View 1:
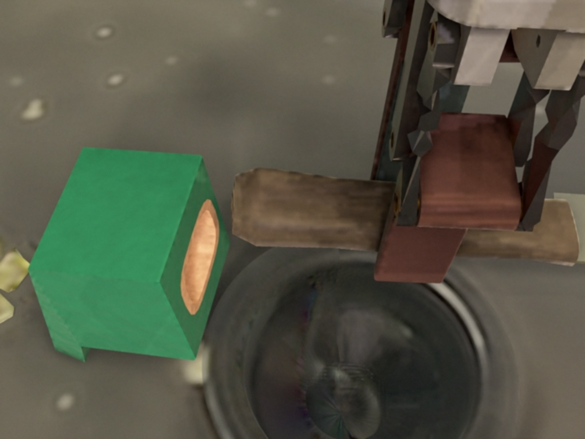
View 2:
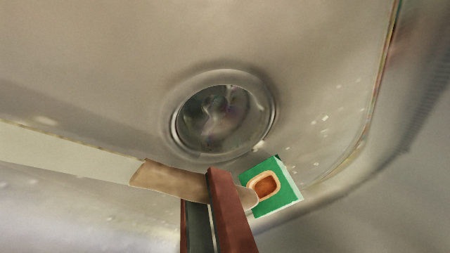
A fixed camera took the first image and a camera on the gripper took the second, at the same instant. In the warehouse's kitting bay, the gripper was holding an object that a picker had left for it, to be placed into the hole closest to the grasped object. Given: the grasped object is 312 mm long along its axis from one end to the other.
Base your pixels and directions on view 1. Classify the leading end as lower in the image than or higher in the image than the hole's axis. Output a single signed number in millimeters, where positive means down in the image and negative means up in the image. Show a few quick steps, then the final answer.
Leading end at (230, 203), hole at (201, 256)
Gap along the axis ≈ 7.9 mm
Pushed straight in, it lands at (206, 201)
Its miss has a component of 55.1 px up in the image
Scale that way ≈ 3.25 px/mm
Offset = 55.1 / 3.25 = 17.0 mm
=> -17.0

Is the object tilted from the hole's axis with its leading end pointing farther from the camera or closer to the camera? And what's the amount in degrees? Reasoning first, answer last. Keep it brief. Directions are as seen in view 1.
If it were straight, the object would be seen about 73° from end-on
It's seen about 91° from end-on
Its rear end leans 91 - 73 = 18° farther from the camera, so its leading end points closer to the camera
=> Closer, 18 degrees
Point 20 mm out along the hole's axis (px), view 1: (263, 262)
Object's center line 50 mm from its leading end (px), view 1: (391, 216)
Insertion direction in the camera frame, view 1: [-0.97, -0.08, 0.23]
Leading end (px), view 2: (251, 201)
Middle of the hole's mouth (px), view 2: (262, 186)
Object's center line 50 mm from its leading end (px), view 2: (211, 191)
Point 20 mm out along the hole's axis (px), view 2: (254, 184)
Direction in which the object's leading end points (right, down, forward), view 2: [0.72, 0.42, 0.55]
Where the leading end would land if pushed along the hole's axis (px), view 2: (254, 201)
